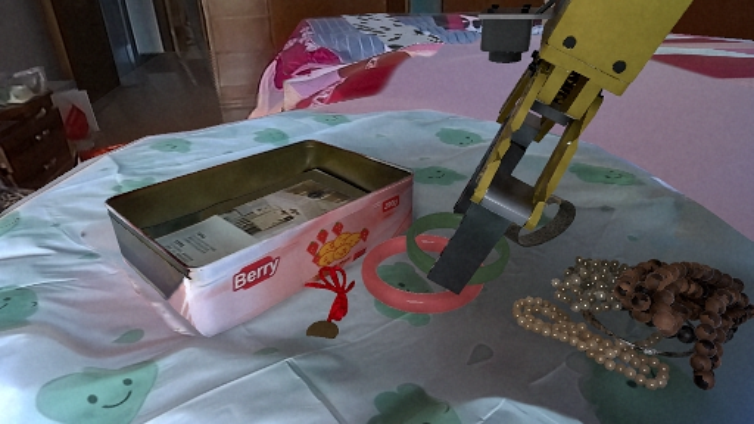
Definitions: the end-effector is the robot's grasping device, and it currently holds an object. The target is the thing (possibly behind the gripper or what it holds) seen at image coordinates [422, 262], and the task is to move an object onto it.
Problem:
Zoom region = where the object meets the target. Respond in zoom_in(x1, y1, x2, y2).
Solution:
zoom_in(340, 120, 640, 420)
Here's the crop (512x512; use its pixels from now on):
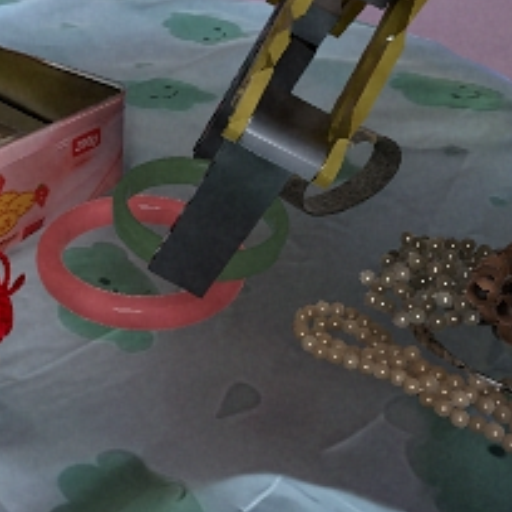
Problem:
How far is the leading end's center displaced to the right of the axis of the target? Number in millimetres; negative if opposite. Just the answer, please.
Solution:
22
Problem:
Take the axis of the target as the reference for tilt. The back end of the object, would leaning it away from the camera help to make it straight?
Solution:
Yes
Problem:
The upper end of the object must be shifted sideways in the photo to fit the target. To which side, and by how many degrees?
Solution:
Left, 7°
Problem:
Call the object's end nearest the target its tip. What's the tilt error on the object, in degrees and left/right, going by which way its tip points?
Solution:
7° left
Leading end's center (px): [196, 227]
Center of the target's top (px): [140, 242]
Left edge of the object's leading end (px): [111, 214]
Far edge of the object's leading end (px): [196, 182]
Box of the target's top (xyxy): [40, 193, 242, 305]
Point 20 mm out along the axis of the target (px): [141, 200]
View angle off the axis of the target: 57°
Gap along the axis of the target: 7 mm
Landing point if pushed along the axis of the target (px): [195, 243]
